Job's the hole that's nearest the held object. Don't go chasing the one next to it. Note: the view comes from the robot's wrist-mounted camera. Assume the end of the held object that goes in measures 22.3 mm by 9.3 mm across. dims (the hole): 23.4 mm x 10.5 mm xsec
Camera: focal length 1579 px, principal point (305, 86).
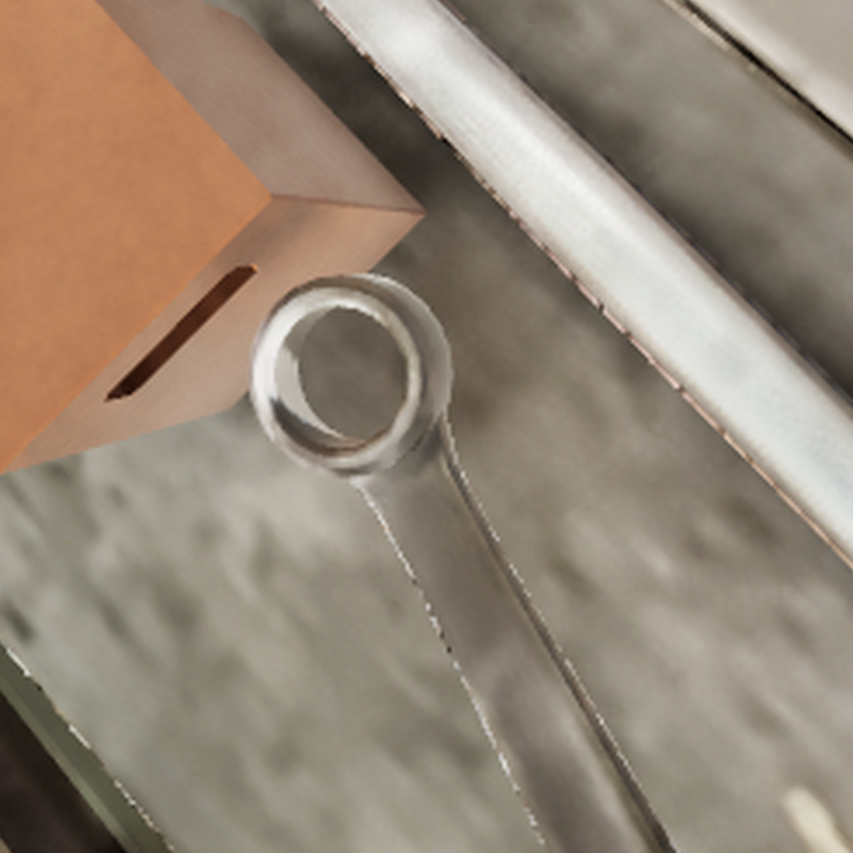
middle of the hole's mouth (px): (182, 332)
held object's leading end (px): (303, 287)
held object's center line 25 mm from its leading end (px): (409, 484)
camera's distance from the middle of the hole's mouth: 19.4 cm
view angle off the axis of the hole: 78°
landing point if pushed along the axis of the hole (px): (261, 239)
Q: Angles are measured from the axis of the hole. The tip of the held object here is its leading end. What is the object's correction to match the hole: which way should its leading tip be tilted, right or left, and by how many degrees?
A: Left, 14 degrees
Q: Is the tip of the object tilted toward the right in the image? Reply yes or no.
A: yes
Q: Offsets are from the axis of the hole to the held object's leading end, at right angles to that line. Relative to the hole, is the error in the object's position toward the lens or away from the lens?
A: Toward the lens
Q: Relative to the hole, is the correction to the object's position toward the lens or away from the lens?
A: Away from the lens
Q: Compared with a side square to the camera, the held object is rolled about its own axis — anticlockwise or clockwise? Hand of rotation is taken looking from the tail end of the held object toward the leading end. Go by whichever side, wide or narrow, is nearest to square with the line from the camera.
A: anticlockwise
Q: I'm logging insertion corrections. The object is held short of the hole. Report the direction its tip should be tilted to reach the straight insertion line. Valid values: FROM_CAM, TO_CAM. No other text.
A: FROM_CAM
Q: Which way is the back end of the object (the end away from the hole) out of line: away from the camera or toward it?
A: Away from the camera
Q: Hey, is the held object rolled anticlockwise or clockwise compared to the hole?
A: anticlockwise
